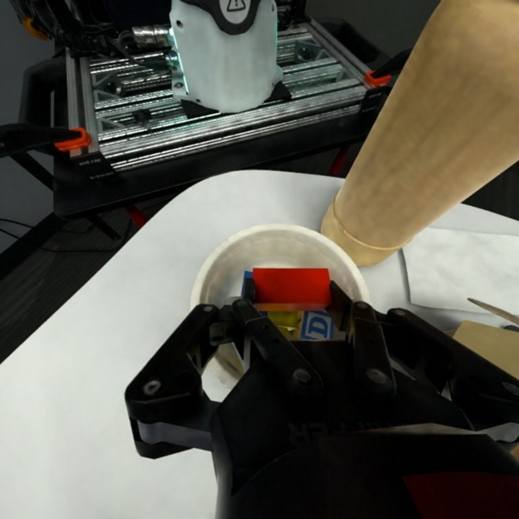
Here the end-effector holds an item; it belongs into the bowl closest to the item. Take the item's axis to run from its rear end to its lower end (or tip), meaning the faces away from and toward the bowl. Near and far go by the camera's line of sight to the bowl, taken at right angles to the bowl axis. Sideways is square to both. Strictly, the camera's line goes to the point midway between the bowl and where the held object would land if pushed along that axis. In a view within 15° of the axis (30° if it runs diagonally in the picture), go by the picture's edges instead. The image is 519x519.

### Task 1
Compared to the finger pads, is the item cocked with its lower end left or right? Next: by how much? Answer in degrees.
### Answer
1 degree right
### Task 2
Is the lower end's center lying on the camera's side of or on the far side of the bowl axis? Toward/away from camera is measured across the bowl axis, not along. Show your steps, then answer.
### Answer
Lower end at (286, 294), bowl at (281, 298)
Gap along the axis ≈ 1.0 mm
Pushed straight in, it lands at (286, 295)
Its miss has a component of 5.5 px away from the camera
Scale that way ≈ 1.12 px/mm
Offset = 5.5 / 1.12 = 4.9 mm
So: Far side
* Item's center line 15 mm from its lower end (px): (289, 289)
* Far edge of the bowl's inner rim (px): (313, 237)
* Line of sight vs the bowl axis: 15 degrees
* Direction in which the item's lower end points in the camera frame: [-0.04, 0.44, 0.90]
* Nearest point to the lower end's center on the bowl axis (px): (281, 298)
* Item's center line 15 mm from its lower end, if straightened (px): (289, 290)
